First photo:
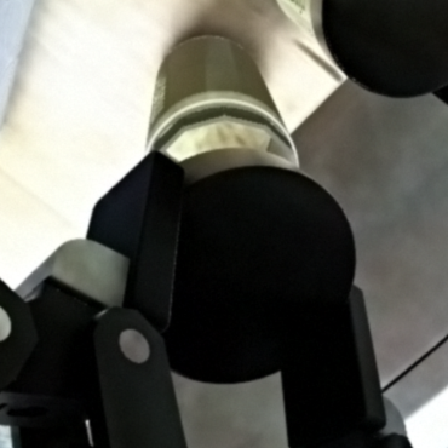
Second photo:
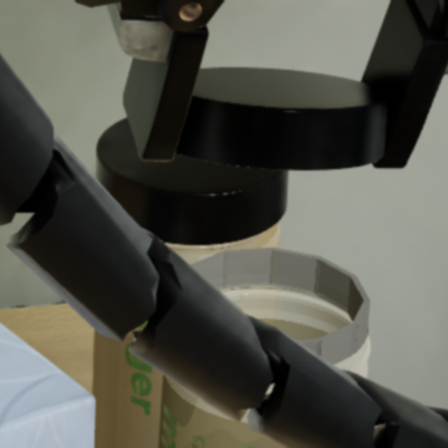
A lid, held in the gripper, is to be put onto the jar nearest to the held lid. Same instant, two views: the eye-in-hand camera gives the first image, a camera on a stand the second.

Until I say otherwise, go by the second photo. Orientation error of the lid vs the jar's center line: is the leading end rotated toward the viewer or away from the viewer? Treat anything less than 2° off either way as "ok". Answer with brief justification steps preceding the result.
Leading end at (268, 145)
10 mm back along its center line: (272, 101)
If it were straight, that would be at (271, 104)
The difference has a component of 5.2 px away from the viewer
At about 1.98 px/mm, that's 5.2 / 1.98 = 2.6 mm
Its back end leans asin(2.6 / 10) = 15° that way, so its leading end points toward the viewer
So: toward
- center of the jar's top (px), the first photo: (224, 191)
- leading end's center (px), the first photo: (228, 258)
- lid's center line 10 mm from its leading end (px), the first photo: (244, 278)
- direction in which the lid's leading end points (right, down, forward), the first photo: [-0.41, -0.26, 0.88]
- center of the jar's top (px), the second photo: (271, 294)
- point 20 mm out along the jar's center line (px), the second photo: (276, 216)
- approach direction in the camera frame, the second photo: [-0.04, 0.88, 0.48]
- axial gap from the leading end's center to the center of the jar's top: 37.9 mm
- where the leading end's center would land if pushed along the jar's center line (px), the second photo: (258, 295)
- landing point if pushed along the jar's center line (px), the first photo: (217, 184)
